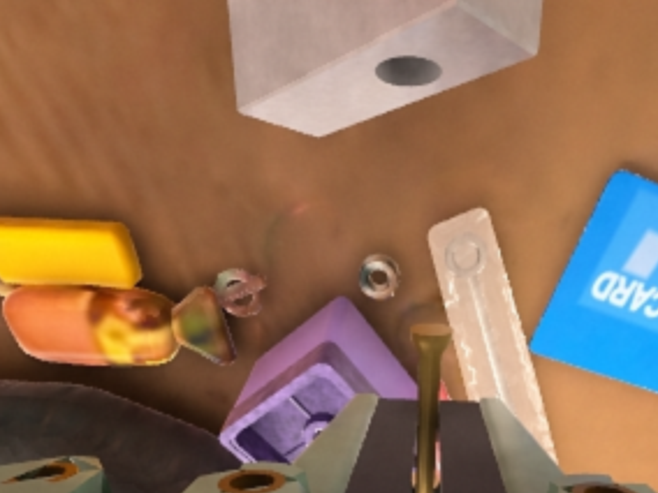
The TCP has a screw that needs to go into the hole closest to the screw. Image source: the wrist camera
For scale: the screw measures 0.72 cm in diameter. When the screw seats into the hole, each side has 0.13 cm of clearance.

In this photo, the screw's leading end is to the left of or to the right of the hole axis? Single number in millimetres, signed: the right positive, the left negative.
4.4

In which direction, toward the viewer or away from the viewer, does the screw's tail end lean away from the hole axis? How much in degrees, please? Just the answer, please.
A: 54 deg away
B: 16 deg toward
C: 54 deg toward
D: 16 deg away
D

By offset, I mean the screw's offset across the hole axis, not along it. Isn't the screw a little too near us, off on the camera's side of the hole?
Yes

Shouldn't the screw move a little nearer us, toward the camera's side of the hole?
No
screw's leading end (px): (431, 329)
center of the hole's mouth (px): (408, 72)
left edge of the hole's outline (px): (374, 72)
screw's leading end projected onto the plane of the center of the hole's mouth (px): (439, 62)
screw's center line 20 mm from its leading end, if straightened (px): (428, 448)
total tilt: 16 deg
